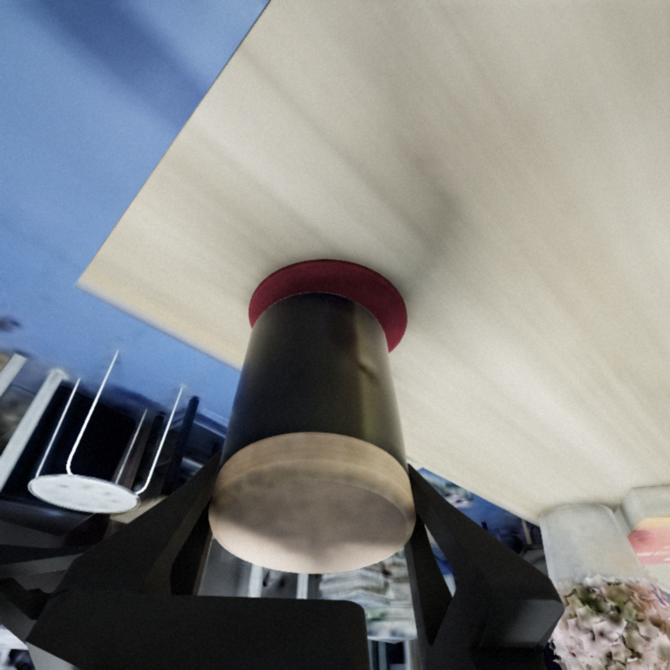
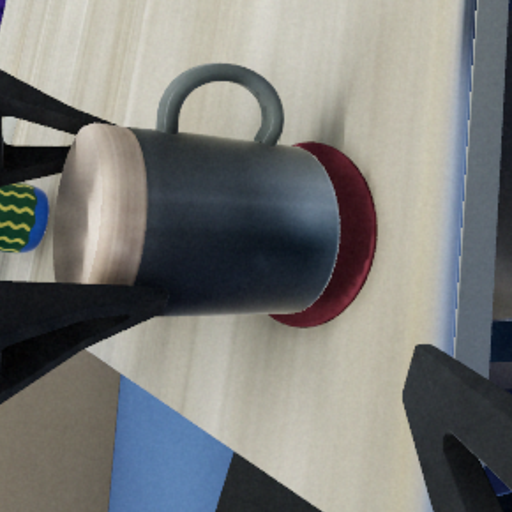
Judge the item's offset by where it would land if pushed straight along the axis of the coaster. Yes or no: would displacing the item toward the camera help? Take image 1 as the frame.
Yes

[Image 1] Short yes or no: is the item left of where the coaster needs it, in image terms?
Yes

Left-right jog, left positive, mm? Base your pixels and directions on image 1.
-5 mm

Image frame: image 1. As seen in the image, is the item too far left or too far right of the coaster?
Too far left

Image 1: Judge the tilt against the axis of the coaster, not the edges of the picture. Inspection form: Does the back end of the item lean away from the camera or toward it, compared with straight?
The back end leans 10° toward the camera.

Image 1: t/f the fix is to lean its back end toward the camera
false
